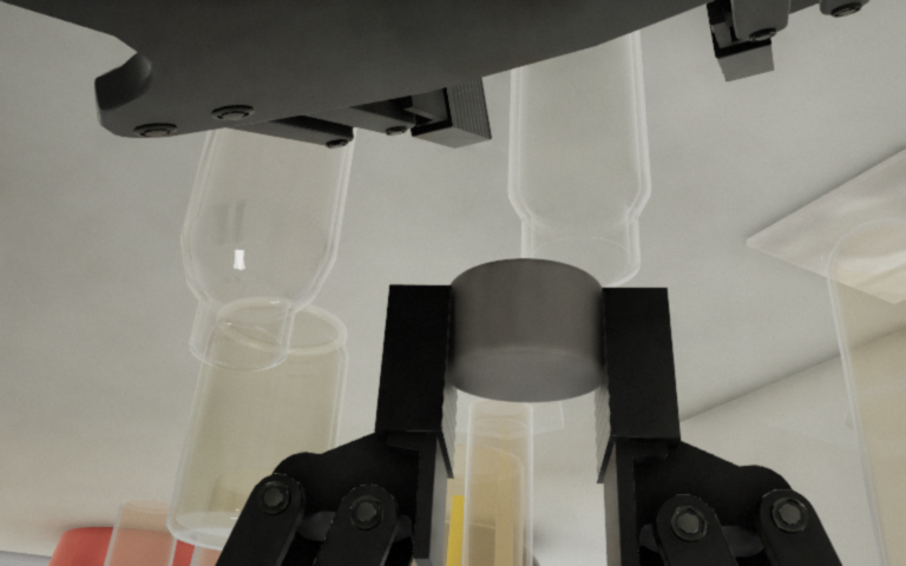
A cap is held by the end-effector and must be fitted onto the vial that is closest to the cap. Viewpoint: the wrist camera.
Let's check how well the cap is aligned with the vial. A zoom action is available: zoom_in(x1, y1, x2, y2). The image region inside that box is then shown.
zoom_in(380, 30, 730, 380)
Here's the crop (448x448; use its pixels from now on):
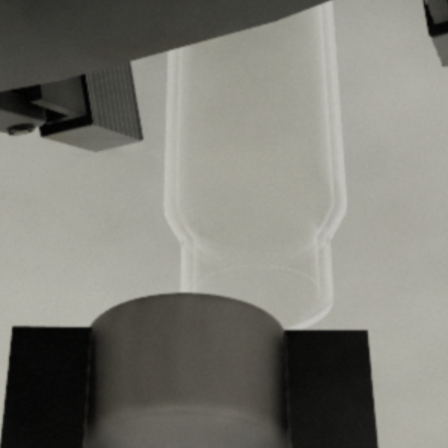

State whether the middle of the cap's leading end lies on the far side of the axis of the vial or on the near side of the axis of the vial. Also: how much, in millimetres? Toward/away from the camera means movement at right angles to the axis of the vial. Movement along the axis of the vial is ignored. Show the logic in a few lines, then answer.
Leading end at (185, 335), vial at (257, 313)
Gap along the axis ≈ 4.7 mm
Pushed straight on, it lands at (186, 296)
Its miss has a component of 18.2 px to the near side
Scale that way ≈ 4.67 px/mm
Offset = 18.2 / 4.67 = 3.9 mm
So: Near side, 3.9 mm

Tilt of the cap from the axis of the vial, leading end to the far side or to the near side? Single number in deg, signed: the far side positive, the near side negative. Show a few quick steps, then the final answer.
Leading end at (185, 335)
10 mm back along its center line: (184, 427)
If it were straight, that would be at (184, 425)
The difference has a component of 1.9 px to the far side
At about 4.01 px/mm, that's 1.9 / 4.01 = 0.5 mm
Its rear end leans asin(0.5 / 10) = 3° that way, so its leading end points to the near side
So: -3

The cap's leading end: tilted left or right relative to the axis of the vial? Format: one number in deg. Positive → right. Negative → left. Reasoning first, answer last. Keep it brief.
Leading end at (185, 335)
10 mm back along its center line: (184, 427)
If it were straight, that would be at (184, 425)
The difference has a component of 0.5 px left
At about 10.22 px/mm, that's 0.5 / 10.22 = 0.0 mm
Its rear end leans asin(0.0 / 10) = 0° that way
So: 0

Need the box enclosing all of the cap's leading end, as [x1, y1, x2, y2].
[86, 289, 285, 374]

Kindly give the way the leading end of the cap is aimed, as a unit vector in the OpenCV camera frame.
[0.05, -0.90, 0.43]

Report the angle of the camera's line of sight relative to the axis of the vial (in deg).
61 degrees
